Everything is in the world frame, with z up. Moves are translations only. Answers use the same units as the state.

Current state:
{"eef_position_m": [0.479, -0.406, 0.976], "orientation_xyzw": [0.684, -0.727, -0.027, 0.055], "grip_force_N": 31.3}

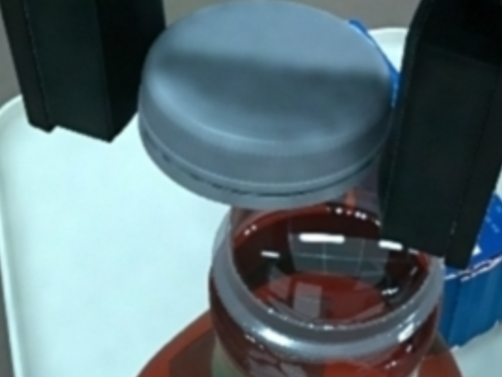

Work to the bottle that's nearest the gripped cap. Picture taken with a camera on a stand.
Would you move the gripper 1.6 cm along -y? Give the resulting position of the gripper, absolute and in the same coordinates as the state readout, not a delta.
[0.479, -0.422, 0.976]
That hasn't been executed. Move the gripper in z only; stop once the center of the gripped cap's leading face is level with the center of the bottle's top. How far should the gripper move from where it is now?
[0.000, 0.000, -0.010]
